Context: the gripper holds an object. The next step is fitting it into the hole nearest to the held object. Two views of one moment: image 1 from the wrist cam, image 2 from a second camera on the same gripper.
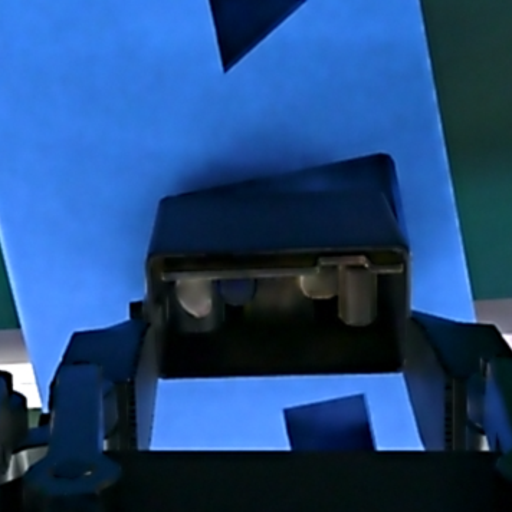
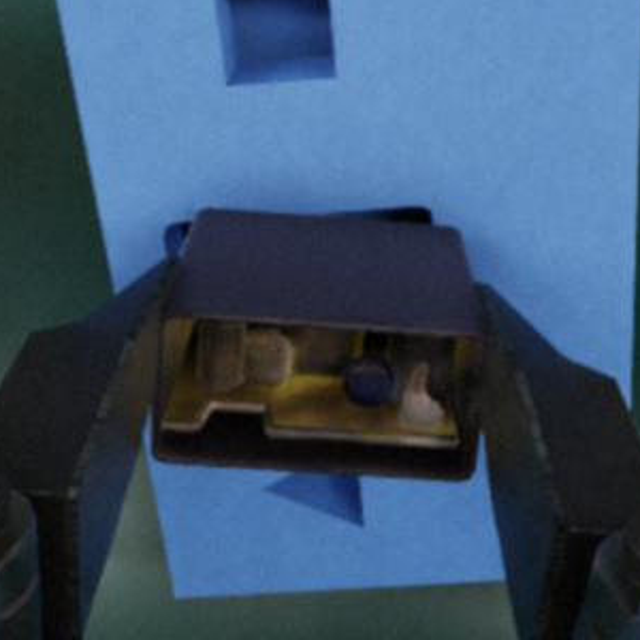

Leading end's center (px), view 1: (272,247)
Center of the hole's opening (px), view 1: (289,234)
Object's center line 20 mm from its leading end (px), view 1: (275,278)
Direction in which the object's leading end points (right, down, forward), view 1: [0.03, -0.25, 0.97]
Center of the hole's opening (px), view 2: (303,279)
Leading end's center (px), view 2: (324,277)
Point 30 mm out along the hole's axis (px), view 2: (291,373)
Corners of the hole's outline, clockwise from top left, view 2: (161,223), (433,205), (440,332), (182,349)
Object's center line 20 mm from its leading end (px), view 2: (322,331)
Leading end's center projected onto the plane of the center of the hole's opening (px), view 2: (325,270)
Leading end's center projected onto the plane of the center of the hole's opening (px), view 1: (271,244)
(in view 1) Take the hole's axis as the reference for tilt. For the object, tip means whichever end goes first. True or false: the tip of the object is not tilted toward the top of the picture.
False
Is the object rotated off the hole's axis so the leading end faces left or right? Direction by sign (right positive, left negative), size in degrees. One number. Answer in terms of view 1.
1
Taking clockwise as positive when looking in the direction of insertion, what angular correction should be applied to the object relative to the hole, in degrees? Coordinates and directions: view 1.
-10°
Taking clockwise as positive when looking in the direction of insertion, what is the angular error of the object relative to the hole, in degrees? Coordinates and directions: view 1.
10°
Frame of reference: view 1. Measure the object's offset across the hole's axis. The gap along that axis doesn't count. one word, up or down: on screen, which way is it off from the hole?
down
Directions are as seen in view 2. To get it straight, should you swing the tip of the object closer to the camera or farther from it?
closer
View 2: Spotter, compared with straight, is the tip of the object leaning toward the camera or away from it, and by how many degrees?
Away from the camera, 4°
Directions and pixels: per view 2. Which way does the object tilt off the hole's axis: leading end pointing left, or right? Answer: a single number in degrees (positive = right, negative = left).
-1
